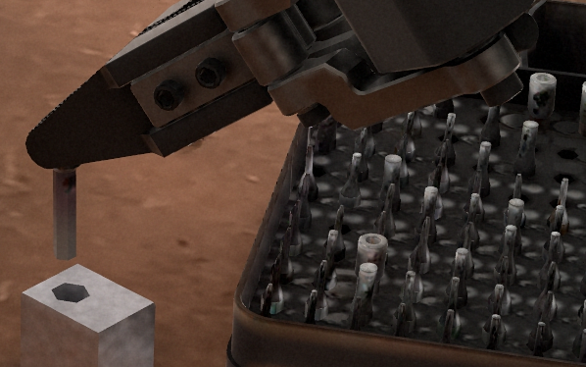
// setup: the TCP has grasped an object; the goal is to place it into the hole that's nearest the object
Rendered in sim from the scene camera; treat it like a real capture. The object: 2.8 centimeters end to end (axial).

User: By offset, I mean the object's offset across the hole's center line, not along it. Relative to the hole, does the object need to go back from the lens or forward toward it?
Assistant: Forward toward the lens, 1.6 mm.
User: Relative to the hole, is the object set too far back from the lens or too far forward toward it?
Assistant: Too far back from the lens, 1.6 mm.
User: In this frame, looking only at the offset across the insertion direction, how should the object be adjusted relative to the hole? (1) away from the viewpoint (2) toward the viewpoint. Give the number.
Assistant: 2
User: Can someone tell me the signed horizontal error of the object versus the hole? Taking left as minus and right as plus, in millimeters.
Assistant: -1.3 mm
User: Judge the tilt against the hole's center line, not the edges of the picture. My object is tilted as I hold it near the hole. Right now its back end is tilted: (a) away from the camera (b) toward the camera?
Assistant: a
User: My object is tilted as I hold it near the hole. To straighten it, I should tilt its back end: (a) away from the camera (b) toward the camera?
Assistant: b
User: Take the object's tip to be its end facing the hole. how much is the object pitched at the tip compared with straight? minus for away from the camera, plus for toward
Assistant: +2.1°
